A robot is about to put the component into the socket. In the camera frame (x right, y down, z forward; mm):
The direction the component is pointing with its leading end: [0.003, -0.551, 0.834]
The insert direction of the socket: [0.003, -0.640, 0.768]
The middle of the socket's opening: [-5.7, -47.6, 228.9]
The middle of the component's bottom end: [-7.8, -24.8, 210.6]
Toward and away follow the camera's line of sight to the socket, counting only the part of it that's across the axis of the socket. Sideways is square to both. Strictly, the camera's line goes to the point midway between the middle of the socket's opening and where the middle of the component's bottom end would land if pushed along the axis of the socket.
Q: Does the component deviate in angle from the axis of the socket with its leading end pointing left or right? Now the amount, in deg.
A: 0 degrees

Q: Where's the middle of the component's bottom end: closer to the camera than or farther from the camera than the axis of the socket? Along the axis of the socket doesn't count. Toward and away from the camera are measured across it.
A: farther

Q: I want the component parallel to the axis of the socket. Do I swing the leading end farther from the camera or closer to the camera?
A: closer

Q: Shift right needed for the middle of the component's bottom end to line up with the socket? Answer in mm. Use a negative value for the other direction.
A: 1.7
